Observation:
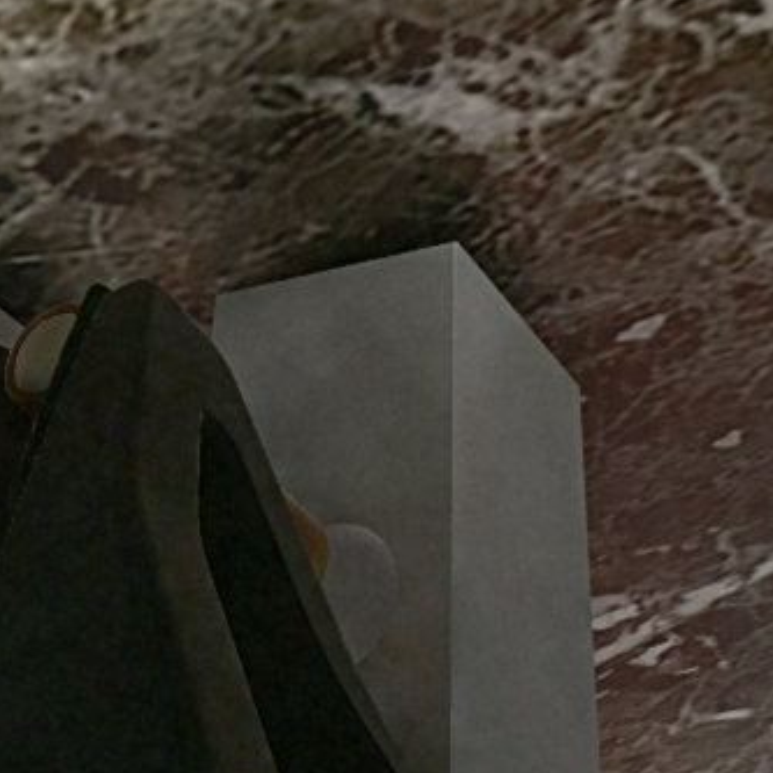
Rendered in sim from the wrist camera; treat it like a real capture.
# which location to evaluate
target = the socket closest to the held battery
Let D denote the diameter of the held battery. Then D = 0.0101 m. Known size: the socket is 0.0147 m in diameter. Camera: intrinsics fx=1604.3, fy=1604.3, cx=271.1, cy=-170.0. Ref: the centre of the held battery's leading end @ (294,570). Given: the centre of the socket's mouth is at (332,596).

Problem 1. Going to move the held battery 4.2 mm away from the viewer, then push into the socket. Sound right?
No. That move goes the wrong way. Tilt the held battery's tail end 2.7° toward the viewer, pivoting on its leading end. Shift the held battery 4.2 mm toward the viewer. Then push it straight in.
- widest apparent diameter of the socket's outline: 156 px
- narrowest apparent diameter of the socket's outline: 121 px
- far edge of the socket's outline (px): (285,559)
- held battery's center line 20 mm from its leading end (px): (190,477)
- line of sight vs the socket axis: 35.6°
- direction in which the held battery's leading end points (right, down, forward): [0.51, 0.69, 0.52]
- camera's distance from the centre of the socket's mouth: 18.0 cm
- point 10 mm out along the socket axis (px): (284,557)
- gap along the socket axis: 1.9 mm
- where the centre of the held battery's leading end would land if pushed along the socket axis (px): (303,577)
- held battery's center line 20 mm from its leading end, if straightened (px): (192,487)
